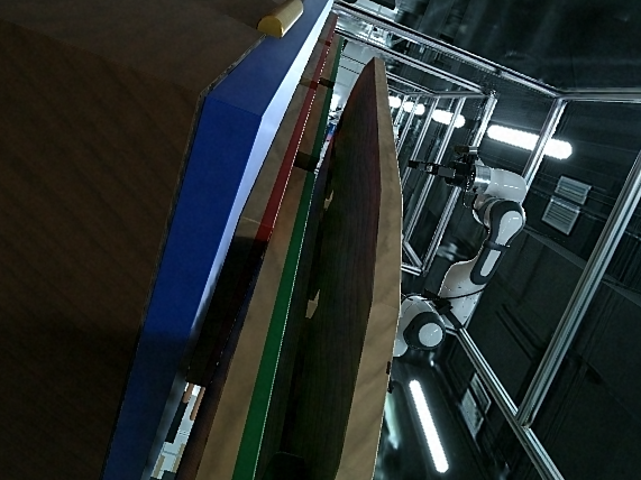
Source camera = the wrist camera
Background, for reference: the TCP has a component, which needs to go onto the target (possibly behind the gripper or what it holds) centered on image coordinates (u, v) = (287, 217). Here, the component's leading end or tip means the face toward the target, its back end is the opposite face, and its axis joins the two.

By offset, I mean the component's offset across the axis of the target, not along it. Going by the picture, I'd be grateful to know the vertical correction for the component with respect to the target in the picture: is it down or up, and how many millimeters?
Up, 1.4 mm
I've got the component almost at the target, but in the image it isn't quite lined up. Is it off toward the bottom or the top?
bottom
